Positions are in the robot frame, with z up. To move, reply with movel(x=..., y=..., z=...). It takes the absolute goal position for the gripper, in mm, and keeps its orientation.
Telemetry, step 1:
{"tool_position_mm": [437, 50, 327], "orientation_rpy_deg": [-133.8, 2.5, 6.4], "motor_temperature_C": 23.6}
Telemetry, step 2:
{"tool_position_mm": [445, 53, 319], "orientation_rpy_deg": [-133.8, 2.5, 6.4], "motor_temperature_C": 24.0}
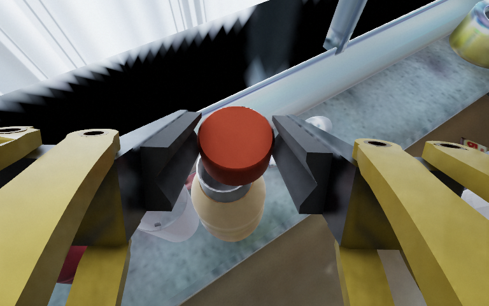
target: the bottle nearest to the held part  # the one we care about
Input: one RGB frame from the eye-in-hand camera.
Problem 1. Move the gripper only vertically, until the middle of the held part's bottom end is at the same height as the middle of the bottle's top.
movel(x=445, y=53, z=307)
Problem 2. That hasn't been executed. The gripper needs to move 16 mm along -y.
movel(x=445, y=37, z=319)
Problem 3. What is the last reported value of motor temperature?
24.0 C
